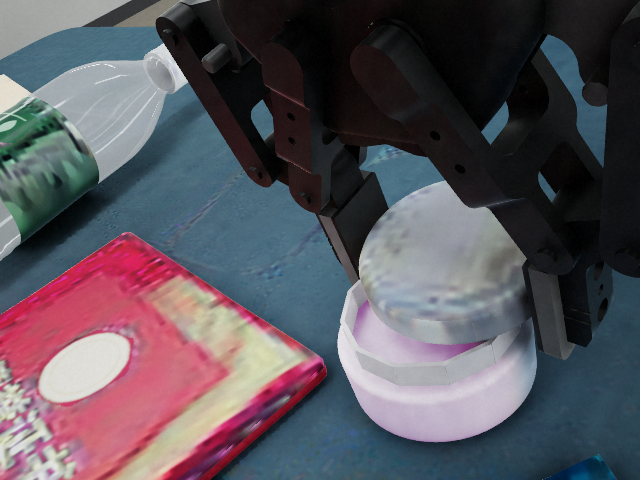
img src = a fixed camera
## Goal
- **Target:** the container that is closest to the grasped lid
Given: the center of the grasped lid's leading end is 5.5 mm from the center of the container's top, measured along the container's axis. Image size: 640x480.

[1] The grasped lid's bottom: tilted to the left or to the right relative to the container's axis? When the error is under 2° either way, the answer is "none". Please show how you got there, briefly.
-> Bottom at (461, 264)
10 mm back along its center line: (454, 241)
If it were straight, that would be at (456, 238)
The difference has a component of 2.2 px to the left
At about 3.49 px/mm, that's 2.2 / 3.49 = 0.6 mm
Its rear end leans asin(0.6 / 10) = 3° that way, so its bottom points to the right
=> right

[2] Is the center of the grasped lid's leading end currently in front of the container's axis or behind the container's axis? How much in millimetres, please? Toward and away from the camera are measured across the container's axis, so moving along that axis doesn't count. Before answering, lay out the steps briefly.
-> Bottom at (461, 264), container at (426, 300)
Gap along the axis ≈ 5.5 mm
Pushed straight on, it lands at (464, 278)
Its miss has a component of 13.2 px away from the viewer
Scale that way ≈ 2.18 px/mm
Offset = 13.2 / 2.18 = 6.1 mm
=> 6.1 mm behind

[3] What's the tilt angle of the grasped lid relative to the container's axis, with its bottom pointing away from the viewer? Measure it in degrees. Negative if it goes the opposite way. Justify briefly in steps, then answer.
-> Bottom at (461, 264)
10 mm back along its center line: (454, 241)
If it were straight, that would be at (456, 238)
The difference has a component of 1.8 px toward the viewer
At about 2.07 px/mm, that's 1.8 / 2.07 = 0.9 mm
Its rear end leans asin(0.9 / 10) = 5° that way, so its bottom points away from the viewer
=> 5

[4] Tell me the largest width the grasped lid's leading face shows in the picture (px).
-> 204

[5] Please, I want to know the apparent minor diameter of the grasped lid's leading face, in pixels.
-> 143

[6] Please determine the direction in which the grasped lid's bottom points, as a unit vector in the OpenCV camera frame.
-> [0.34, 0.71, 0.62]

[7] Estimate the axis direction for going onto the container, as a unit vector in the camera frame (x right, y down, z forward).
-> [0.28, 0.78, 0.56]
